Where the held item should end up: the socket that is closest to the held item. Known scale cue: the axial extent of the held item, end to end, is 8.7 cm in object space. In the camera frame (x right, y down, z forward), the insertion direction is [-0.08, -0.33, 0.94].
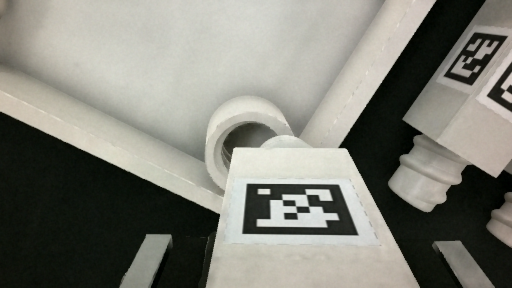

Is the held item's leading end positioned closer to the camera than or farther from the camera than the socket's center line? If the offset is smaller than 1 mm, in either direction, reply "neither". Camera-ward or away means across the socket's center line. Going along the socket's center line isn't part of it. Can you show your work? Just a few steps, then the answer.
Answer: Leading end at (284, 162), socket at (249, 154)
Gap along the axis ≈ 5.1 mm
Pushed straight in, it lands at (282, 156)
Its miss has a component of 11.6 px farther from the camera
Scale that way ≈ 2.7 px/mm
Offset = 11.6 / 2.7 = 4.3 mm
So: farther
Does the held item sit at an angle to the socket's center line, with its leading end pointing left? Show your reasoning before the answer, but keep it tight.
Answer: Leading end at (284, 162)
50 mm back along its center line: (294, 250)
If it were straight, that would be at (316, 246)
The difference has a component of 22.3 px left
At about 4.54 px/mm, that's 22.3 / 4.54 = 4.9 mm
Its tail end leans asin(4.9 / 50) = 6° that way, so its leading end points right
So: no
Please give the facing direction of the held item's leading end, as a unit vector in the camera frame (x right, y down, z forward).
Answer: [0.02, -0.34, 0.94]
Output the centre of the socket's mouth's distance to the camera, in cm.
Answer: 14.1 cm
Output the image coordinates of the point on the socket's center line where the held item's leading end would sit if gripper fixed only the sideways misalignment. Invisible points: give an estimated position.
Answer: (250, 159)
